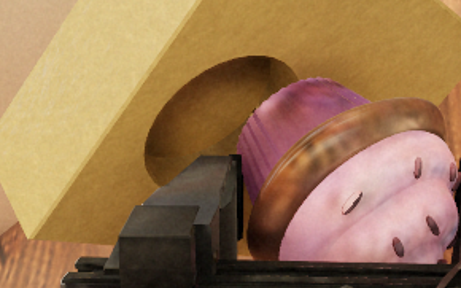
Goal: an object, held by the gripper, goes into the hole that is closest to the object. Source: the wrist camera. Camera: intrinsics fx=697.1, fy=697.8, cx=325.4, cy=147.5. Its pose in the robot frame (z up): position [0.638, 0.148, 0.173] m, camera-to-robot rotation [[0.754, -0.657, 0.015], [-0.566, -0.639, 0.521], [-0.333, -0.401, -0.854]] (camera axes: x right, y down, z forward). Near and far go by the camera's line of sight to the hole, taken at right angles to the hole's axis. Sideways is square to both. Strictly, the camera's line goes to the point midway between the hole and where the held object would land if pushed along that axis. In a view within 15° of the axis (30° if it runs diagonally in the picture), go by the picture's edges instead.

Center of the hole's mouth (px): (226,129)
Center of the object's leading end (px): (289,124)
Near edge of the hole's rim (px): (185,83)
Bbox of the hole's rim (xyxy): [144, 55, 300, 194]
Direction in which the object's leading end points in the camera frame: [-0.56, -0.67, 0.49]
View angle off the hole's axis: 52.3 degrees
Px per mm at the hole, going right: 4.5
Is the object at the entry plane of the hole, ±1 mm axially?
Yes
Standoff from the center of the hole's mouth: 0.9 mm
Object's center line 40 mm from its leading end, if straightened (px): (391,242)
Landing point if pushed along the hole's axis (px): (287,122)
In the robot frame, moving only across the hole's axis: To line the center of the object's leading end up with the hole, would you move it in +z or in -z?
+z
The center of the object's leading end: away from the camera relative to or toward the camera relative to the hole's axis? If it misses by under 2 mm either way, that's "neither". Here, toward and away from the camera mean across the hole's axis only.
Away
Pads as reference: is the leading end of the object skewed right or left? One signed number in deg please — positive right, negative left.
-34.7
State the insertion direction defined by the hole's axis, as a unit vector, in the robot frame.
[0.00, 1.00, 0.00]
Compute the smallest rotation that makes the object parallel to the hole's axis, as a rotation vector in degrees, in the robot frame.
[-2, 0, 1]
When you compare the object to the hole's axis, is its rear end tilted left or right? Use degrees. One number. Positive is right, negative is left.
-1.2
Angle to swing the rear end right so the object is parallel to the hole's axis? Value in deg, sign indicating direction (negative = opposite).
1.2
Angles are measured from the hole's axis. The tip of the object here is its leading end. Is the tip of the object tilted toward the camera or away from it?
toward
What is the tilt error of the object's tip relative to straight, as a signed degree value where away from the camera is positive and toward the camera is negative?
-2.2°
